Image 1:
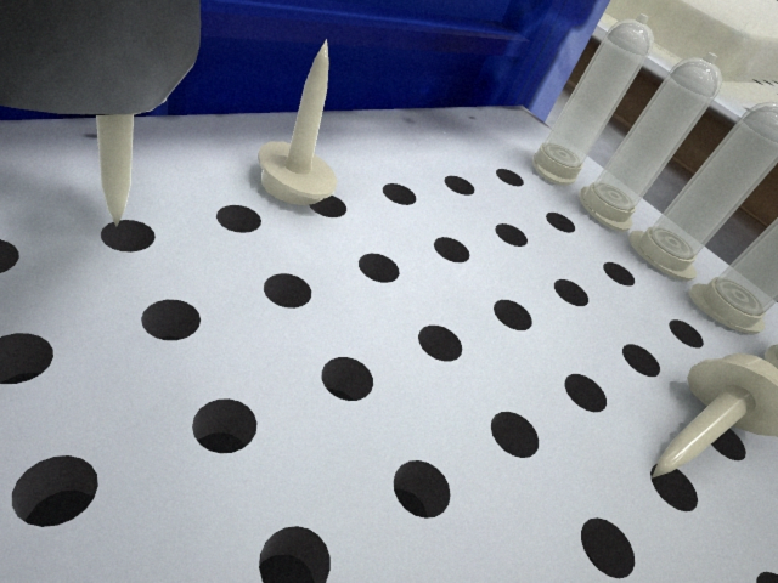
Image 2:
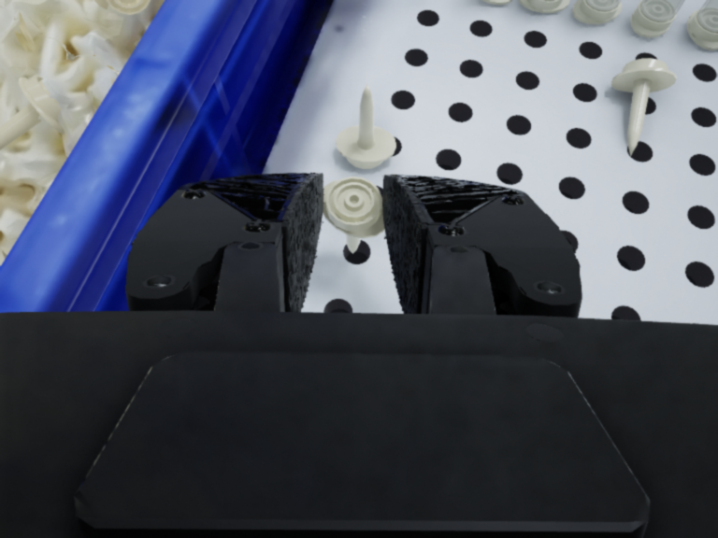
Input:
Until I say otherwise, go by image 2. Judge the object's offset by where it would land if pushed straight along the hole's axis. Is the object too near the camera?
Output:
Yes
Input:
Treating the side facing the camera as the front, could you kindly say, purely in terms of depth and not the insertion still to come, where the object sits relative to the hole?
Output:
In front of it
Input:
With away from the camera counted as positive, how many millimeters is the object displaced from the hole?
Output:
-2 mm
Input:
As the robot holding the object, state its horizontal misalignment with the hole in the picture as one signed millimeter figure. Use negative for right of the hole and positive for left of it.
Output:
+2 mm
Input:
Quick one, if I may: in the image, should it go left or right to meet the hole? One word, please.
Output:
right
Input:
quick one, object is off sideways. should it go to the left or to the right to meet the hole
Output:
to the right
